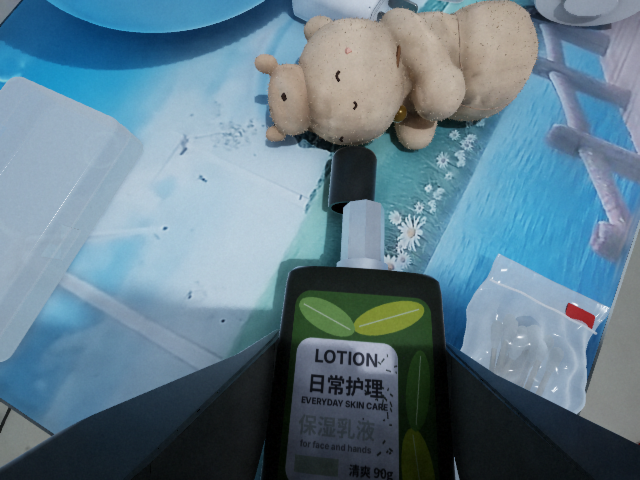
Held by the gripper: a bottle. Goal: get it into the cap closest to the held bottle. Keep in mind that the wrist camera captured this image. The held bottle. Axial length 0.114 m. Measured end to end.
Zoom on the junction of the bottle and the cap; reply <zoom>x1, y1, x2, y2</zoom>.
<zoom>260, 140, 460, 340</zoom>
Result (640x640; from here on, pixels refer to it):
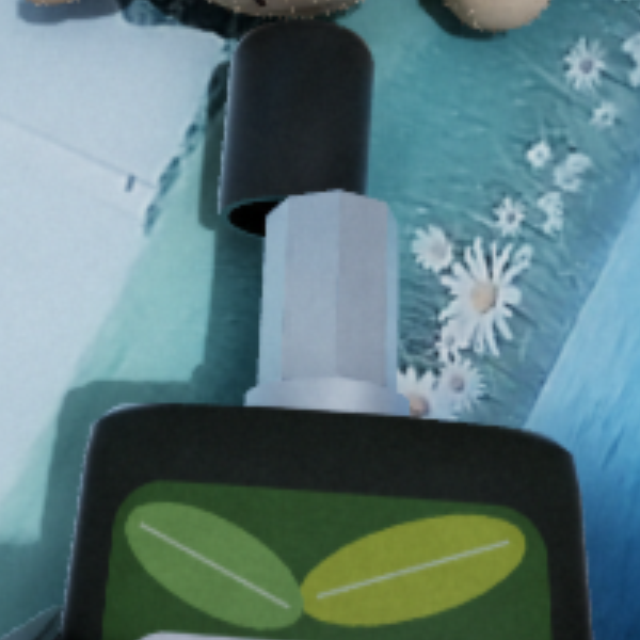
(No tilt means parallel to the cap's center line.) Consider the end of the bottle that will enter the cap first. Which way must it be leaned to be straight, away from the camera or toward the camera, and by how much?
Toward the camera, 8°
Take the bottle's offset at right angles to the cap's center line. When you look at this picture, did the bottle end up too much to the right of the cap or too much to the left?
right
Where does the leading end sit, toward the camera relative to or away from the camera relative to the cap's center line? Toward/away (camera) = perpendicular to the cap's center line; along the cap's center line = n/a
toward
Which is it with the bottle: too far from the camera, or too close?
Too close to the camera, 13.6 mm.
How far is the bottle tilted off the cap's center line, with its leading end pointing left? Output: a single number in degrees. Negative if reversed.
1
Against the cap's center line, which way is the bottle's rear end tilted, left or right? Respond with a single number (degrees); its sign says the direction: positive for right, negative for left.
1
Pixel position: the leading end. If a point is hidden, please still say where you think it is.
[331, 220]
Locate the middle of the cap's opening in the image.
[290, 221]
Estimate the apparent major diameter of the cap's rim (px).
127
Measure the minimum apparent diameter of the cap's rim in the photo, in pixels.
40
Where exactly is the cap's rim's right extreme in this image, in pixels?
[355, 225]
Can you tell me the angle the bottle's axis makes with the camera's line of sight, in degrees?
64
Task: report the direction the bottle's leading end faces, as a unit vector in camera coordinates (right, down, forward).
[0.08, -0.94, 0.33]
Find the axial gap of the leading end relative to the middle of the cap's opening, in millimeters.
4.0
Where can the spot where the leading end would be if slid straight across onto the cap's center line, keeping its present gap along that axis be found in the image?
[288, 248]
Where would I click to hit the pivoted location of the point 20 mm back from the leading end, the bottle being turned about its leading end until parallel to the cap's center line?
[322, 374]
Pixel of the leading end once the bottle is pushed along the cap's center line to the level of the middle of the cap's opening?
[333, 190]
